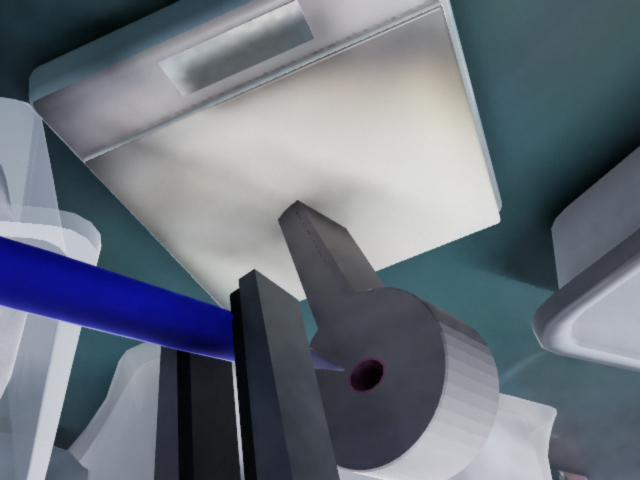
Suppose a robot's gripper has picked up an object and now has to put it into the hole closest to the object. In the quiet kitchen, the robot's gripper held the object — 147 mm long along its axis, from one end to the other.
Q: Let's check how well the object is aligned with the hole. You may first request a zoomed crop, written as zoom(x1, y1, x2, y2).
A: zoom(280, 300, 440, 460)
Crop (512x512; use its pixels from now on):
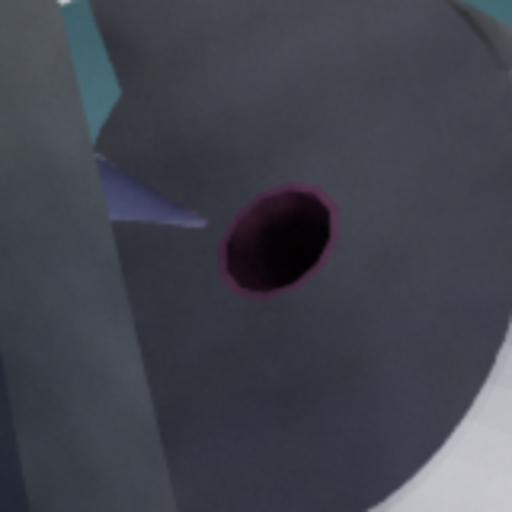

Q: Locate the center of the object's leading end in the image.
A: (204, 223)

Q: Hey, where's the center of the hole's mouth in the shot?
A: (277, 241)

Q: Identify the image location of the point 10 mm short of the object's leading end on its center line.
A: (131, 202)

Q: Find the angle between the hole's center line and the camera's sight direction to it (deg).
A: 40.3°

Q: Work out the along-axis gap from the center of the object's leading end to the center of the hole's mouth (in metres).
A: 0.0122 m

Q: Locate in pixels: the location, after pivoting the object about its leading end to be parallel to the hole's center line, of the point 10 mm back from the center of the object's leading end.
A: (116, 190)

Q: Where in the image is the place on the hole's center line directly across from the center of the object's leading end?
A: (179, 203)

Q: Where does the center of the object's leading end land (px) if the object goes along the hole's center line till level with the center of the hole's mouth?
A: (302, 260)

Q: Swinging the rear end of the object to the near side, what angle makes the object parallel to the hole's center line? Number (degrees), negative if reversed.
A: -9.8

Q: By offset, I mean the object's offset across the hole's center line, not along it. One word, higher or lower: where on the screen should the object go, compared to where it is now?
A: higher

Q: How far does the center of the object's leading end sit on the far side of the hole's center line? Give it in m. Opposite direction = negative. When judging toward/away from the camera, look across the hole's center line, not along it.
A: -0.0031

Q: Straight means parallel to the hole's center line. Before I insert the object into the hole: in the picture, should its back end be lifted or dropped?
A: Lifted

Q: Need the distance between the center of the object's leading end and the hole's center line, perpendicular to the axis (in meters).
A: 0.0031 m

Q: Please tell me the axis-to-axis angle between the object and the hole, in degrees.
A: 10.1°
